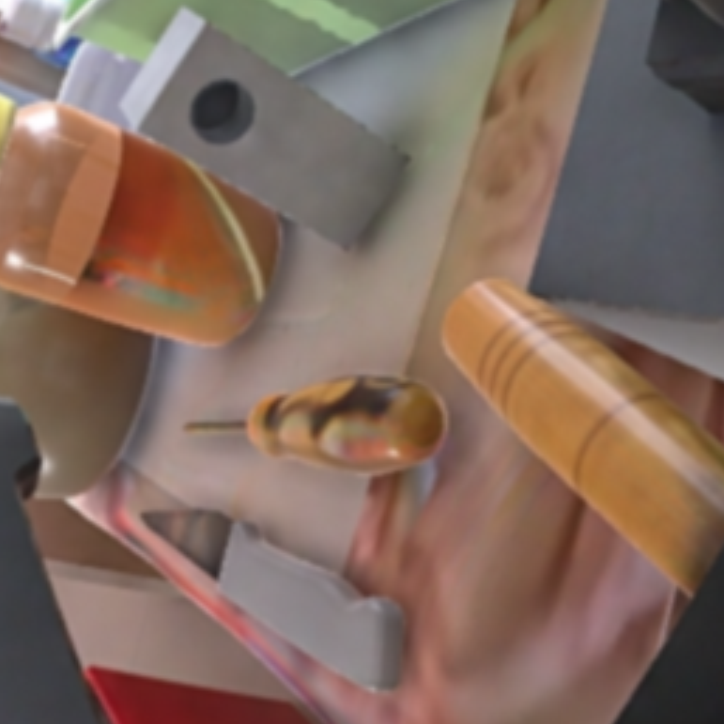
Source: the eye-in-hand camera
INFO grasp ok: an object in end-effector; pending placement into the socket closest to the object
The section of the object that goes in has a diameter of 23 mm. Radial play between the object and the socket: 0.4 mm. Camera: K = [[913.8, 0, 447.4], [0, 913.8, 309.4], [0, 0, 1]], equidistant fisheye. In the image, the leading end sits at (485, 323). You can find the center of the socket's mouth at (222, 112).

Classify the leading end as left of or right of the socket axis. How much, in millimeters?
Right, 12.6 mm
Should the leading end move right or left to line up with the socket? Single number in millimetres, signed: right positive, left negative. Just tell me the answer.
-12.6
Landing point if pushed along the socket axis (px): (257, 123)
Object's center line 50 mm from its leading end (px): (623, 446)
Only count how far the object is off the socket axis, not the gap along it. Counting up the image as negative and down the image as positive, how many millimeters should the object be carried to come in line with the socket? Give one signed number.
-6.5 mm
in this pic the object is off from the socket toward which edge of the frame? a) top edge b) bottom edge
b
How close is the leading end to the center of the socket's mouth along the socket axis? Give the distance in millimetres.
Can't tell exactly at this size: roughly 152 to 186 mm. A closer look would settle it.
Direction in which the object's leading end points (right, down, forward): [-0.45, -0.42, 0.79]
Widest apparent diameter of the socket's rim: 68 px
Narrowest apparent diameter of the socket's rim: 62 px
